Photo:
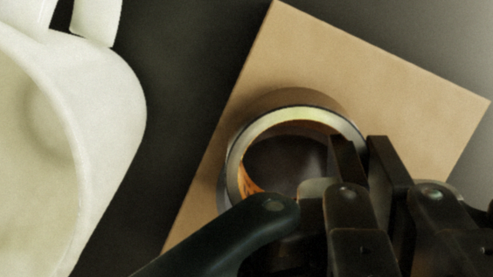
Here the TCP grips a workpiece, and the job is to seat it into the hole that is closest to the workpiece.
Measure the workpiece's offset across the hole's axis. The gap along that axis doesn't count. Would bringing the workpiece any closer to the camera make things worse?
Yes
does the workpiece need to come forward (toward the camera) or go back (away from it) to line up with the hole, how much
back, 20 mm
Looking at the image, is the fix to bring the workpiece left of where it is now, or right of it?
The fix is to bring it left.
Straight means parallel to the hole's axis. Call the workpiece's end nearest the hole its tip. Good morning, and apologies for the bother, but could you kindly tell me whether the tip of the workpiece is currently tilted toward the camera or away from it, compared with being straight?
Toward
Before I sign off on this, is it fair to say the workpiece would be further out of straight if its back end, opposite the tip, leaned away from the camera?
Yes
